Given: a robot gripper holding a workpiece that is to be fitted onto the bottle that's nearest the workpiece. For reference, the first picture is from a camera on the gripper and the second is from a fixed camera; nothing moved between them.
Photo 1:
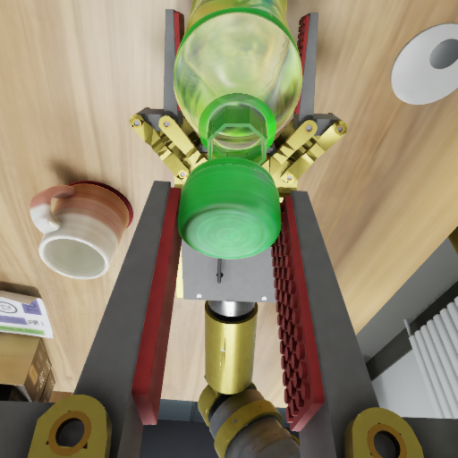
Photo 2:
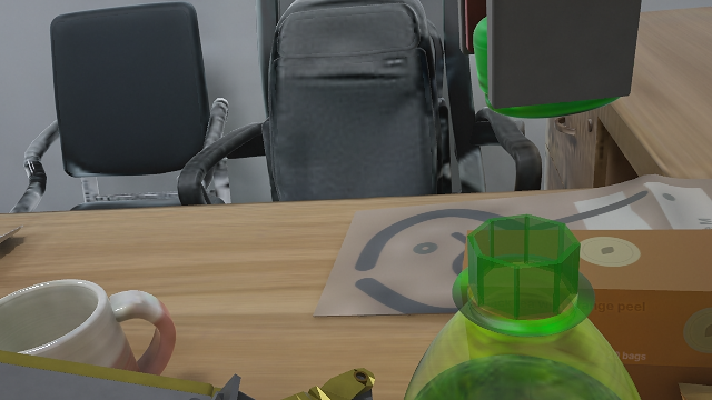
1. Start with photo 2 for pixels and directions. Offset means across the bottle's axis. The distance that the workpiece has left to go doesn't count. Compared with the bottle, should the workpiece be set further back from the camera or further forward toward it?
Further forward

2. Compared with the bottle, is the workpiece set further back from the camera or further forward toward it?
Further back

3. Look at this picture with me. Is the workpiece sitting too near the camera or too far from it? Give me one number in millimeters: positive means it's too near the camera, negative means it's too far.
-4 mm

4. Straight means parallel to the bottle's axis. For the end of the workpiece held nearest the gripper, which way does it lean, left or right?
left

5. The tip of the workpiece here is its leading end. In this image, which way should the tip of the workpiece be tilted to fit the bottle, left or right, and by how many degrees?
Left, 6 degrees

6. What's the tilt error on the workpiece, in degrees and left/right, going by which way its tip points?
6° right

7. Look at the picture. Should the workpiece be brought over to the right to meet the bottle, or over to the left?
left

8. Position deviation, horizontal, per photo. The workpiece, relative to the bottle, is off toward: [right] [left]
Right

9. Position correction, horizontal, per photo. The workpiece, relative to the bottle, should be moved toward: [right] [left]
Left

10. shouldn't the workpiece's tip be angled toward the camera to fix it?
yes
